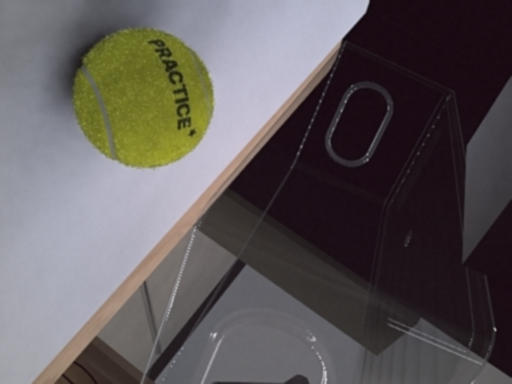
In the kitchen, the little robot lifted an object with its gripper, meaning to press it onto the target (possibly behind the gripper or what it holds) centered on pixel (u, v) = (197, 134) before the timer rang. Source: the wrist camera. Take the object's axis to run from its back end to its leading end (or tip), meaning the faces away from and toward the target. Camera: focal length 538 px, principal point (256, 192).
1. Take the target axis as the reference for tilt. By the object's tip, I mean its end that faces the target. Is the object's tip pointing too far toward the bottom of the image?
Yes

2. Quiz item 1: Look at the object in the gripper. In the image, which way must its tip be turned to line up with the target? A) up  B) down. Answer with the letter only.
A

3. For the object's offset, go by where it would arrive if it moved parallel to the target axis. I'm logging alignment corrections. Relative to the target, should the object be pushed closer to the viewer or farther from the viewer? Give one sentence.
It should be pushed closer to the viewer.

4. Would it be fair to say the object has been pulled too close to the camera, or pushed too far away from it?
pushed

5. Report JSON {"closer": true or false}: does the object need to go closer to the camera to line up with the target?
{"closer": true}

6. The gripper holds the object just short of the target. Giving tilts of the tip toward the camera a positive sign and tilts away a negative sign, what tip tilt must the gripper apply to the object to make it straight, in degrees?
-8°

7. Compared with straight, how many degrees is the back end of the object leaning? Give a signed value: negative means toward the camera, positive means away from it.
+8°
